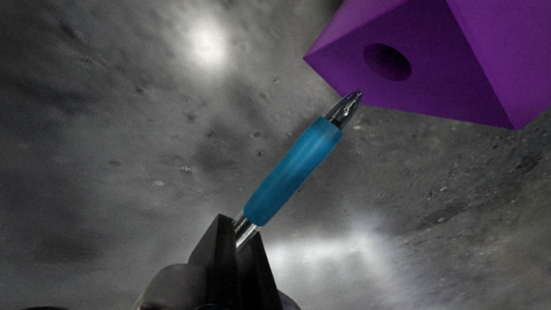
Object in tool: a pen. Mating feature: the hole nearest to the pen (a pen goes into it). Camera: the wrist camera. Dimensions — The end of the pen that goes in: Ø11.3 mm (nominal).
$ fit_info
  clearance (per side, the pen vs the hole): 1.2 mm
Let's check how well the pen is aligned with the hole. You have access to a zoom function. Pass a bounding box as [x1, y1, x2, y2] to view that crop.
[290, 10, 470, 190]
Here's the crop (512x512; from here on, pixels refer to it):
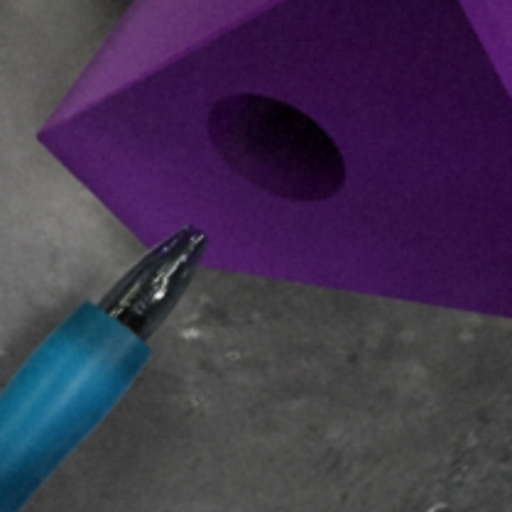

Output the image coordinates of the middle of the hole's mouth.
[270, 151]

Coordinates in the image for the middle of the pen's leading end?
[197, 233]

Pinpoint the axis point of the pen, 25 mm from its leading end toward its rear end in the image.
[44, 414]

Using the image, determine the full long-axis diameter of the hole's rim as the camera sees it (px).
153 px

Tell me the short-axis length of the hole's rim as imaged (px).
87 px

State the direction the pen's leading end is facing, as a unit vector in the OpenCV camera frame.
[0.60, -0.76, -0.23]

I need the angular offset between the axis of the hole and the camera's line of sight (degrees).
63.6°

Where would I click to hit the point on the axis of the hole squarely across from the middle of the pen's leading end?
[210, 221]

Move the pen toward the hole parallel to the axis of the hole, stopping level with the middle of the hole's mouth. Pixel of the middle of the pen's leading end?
[251, 171]

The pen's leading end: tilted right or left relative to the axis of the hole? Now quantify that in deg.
left, 0.5°

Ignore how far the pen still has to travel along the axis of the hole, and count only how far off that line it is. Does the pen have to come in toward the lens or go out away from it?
in

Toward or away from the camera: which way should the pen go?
Toward the camera

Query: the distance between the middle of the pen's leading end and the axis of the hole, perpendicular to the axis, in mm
4.7 mm
